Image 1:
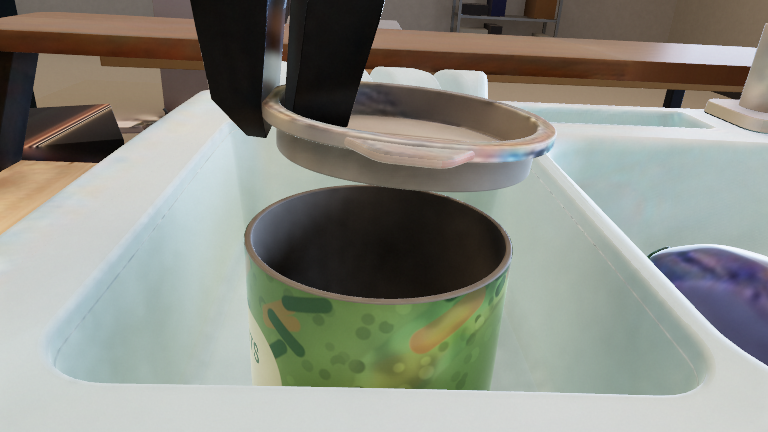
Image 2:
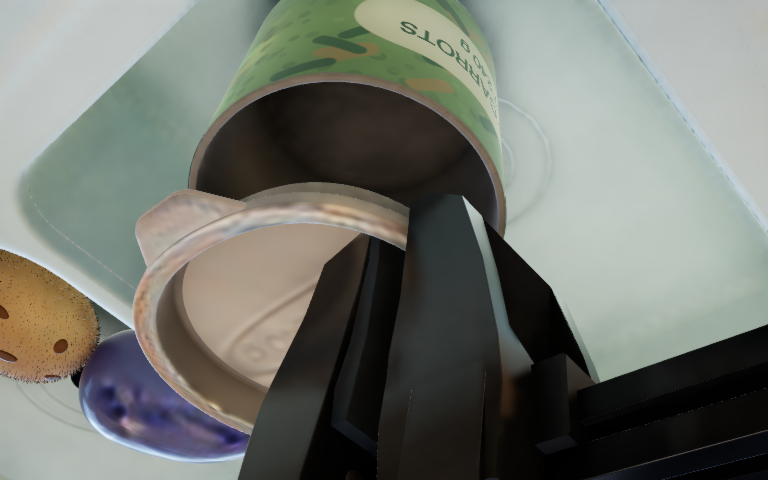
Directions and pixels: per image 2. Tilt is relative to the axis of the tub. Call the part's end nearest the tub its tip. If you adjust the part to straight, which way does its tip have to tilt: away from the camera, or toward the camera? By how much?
Away from the camera, 4 degrees

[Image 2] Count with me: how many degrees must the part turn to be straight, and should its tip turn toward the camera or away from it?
4 degrees, away from the camera.

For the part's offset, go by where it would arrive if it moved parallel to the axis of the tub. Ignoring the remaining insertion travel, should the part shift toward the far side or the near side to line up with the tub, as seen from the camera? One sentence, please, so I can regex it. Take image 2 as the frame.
It should shift toward the near side.
